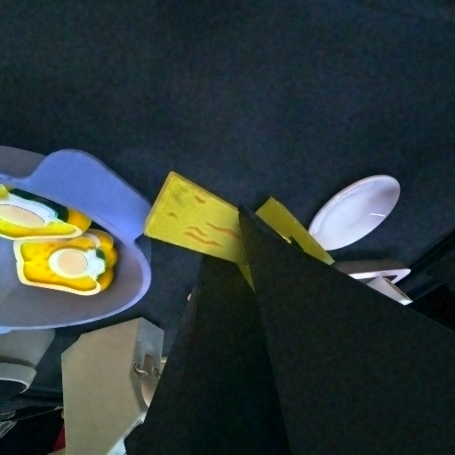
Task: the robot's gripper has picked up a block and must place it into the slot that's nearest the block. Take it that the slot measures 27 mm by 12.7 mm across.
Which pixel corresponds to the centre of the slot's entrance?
(280,255)
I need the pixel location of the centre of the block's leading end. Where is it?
(274,252)
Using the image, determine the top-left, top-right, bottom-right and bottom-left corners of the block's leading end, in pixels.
(280,233), (292,241), (267,272), (258,261)
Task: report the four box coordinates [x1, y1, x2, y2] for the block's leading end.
[258, 233, 292, 272]
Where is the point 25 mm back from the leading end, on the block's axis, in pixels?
(248,241)
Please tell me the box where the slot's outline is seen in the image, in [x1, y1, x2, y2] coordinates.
[261, 235, 304, 274]
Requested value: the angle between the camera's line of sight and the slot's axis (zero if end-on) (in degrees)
25
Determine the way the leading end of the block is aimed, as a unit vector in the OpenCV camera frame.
[0.76, 0.35, 0.55]
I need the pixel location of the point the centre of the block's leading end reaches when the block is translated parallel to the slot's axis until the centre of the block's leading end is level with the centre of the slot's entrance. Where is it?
(277,253)
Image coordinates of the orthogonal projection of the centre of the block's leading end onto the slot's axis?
(277,254)
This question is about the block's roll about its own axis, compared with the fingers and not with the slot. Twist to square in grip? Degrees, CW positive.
+15°
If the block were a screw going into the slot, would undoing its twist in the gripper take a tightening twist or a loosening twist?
It would take a tightening twist of 15 degrees.
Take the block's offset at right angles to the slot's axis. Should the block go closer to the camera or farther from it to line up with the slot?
Closer
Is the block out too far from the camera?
Yes
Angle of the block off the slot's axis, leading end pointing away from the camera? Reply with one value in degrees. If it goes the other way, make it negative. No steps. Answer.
-10
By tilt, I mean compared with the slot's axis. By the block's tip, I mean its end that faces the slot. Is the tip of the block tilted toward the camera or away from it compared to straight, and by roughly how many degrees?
Toward the camera, 10°
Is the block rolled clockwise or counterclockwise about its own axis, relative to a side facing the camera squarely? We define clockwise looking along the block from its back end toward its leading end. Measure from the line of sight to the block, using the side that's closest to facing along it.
Clockwise
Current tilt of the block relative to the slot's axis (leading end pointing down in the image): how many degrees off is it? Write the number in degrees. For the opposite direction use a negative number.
4
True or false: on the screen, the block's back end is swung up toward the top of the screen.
True
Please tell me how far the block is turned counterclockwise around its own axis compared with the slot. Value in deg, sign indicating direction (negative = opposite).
14
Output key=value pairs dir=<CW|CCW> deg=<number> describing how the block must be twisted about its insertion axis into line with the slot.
dir=CW deg=14
